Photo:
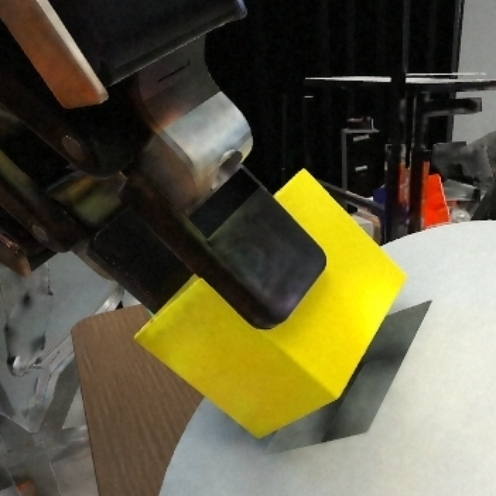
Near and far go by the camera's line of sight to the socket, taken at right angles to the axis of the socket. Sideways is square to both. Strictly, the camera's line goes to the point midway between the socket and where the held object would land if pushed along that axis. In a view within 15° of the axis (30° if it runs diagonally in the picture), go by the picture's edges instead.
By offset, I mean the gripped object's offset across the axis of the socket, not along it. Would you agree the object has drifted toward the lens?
No
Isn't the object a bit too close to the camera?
No
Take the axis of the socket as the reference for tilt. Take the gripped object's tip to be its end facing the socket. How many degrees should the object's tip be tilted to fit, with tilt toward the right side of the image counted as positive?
-6°
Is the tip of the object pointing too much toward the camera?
Yes
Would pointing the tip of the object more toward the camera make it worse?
Yes
